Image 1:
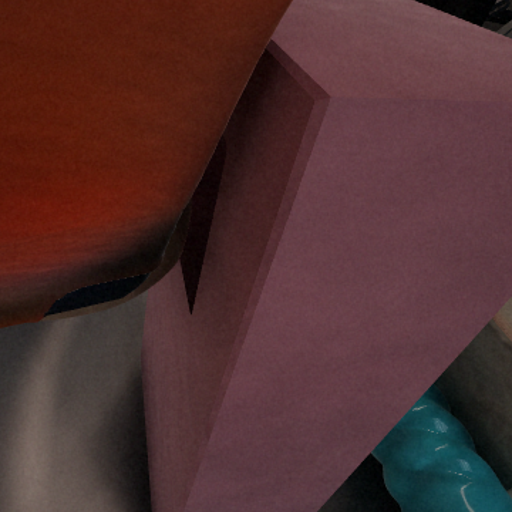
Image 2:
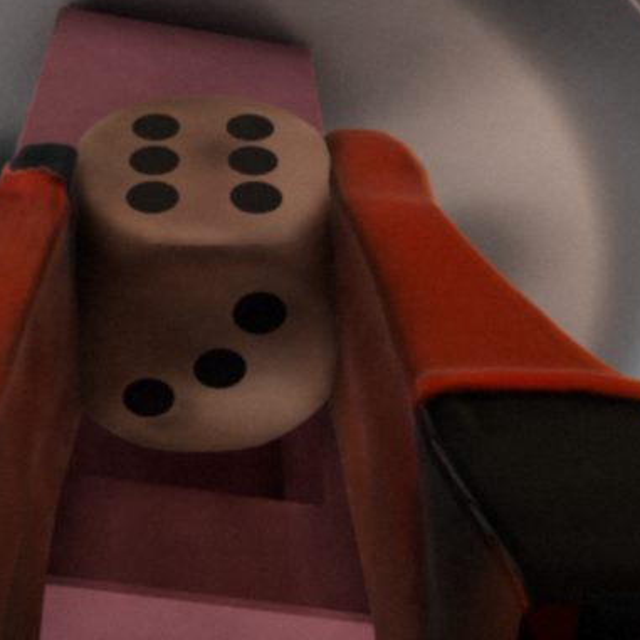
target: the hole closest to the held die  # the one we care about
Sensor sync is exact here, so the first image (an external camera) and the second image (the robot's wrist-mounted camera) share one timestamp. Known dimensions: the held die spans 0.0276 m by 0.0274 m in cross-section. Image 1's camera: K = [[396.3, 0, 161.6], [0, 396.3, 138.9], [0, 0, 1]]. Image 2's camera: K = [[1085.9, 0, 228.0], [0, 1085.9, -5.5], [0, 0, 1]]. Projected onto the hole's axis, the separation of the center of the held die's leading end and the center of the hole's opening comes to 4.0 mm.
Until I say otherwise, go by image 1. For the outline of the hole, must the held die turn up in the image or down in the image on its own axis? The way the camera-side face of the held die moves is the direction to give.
Down
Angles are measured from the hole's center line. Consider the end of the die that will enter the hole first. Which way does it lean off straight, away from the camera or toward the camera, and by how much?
Away from the camera, 9°
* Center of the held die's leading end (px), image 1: (160, 169)
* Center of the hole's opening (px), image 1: (186, 171)
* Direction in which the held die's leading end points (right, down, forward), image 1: [0.95, -0.05, 0.30]
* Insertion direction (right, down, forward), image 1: [0.99, 0.01, 0.15]
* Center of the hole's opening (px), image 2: (191, 383)
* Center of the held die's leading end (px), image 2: (199, 359)
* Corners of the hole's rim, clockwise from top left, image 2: (79, 281), (306, 315), (326, 506), (46, 469)
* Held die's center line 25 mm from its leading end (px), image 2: (203, 188)
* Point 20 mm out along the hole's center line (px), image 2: (222, 250)
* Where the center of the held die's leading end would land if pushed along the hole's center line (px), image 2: (193, 385)
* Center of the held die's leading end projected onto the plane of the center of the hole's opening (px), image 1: (185, 169)
